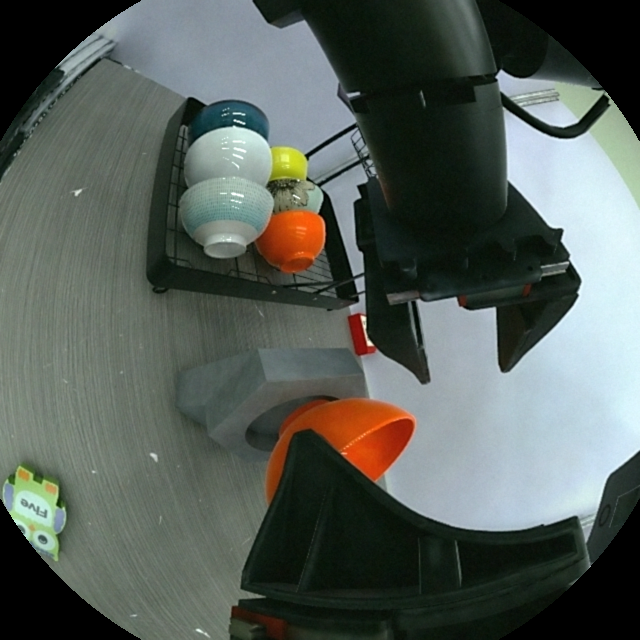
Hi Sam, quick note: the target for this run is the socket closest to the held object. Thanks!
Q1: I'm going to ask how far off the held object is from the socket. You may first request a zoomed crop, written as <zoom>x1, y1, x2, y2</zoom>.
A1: <zoom>210, 290, 410, 490</zoom>
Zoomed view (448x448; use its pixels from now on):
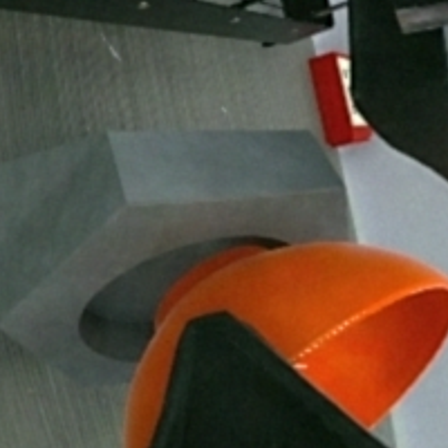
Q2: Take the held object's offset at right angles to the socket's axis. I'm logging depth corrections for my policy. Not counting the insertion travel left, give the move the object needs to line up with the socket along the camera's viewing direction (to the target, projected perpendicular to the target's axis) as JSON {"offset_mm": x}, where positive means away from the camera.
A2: {"offset_mm": 14}
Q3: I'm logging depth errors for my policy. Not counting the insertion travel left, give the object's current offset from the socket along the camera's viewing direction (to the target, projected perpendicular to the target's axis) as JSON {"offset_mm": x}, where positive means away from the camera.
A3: {"offset_mm": -14}
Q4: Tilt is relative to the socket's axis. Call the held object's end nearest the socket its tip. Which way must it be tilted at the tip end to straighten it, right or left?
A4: right
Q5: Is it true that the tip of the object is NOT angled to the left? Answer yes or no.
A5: no
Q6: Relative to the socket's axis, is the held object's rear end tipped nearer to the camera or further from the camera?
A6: Nearer
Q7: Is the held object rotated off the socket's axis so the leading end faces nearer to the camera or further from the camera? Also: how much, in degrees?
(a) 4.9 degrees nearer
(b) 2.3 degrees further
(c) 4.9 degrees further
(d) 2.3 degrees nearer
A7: c
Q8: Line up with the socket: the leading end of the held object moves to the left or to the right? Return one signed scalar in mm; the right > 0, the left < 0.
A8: -8
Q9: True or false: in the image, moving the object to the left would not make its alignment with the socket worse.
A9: True
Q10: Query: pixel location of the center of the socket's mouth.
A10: [196, 308]
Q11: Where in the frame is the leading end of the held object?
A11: [217, 298]
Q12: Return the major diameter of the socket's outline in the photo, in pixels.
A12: 237
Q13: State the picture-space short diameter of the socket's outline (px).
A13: 107
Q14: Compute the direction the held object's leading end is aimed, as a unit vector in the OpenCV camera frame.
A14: [-0.54, -0.44, 0.72]
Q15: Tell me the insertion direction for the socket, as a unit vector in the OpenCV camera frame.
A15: [-0.35, -0.59, 0.73]
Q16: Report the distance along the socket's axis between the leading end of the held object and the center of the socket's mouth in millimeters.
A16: 6 mm
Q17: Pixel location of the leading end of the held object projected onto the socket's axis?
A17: [201, 323]
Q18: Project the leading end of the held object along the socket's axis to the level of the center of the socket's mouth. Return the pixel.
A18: [211, 283]
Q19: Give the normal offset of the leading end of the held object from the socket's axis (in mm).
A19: 17
